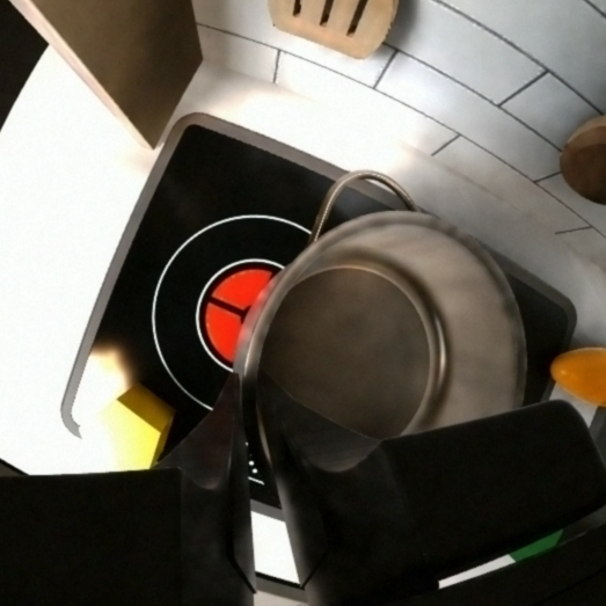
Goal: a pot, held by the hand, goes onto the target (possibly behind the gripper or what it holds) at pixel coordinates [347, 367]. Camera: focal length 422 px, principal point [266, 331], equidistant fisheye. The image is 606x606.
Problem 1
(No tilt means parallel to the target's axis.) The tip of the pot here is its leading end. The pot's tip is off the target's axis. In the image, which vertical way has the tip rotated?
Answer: Down
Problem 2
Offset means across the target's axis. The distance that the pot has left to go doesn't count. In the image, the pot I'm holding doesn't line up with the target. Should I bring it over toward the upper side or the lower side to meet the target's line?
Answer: lower
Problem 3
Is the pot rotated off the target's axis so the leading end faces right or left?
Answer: left
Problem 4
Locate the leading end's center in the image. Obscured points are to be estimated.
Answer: [349, 368]
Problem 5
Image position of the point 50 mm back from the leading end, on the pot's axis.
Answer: [411, 386]
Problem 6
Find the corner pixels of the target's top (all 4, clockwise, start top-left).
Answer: [188, 121], [573, 313], [457, 560], [67, 420]
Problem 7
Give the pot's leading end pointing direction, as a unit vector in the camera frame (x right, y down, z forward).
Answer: [-0.26, -0.05, 0.96]
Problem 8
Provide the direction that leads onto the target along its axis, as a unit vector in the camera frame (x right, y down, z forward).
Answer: [-0.03, -0.08, 1.00]
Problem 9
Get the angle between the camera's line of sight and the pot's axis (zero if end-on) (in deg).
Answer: 28°
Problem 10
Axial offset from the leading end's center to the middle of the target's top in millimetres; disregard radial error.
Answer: 31.8 mm
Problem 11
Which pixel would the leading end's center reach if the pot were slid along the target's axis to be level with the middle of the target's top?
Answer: [336, 358]
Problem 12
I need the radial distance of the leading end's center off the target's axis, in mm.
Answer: 7.9 mm
